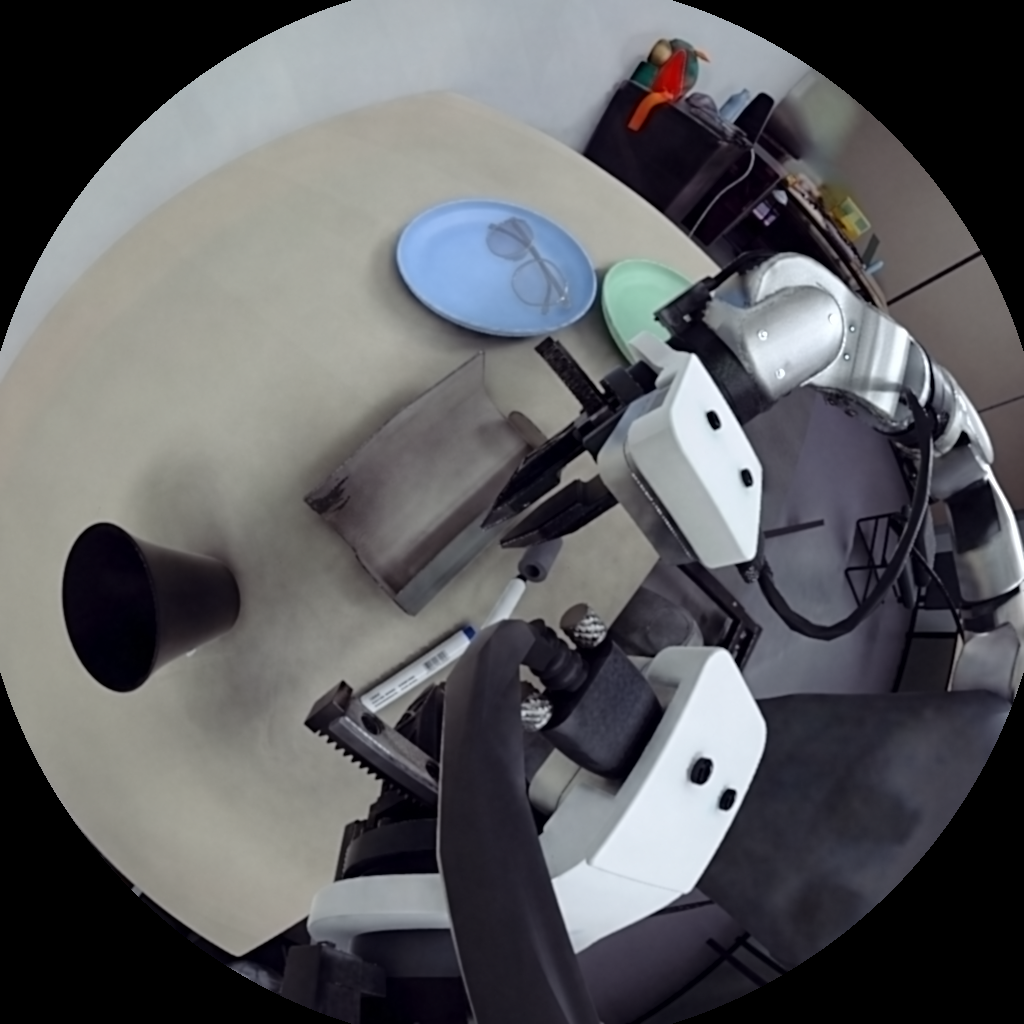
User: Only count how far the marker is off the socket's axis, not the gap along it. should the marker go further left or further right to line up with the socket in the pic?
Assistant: further right
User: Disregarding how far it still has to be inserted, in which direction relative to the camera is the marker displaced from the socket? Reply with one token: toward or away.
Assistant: away
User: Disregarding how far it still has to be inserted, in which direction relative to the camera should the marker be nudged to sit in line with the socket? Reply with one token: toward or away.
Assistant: toward
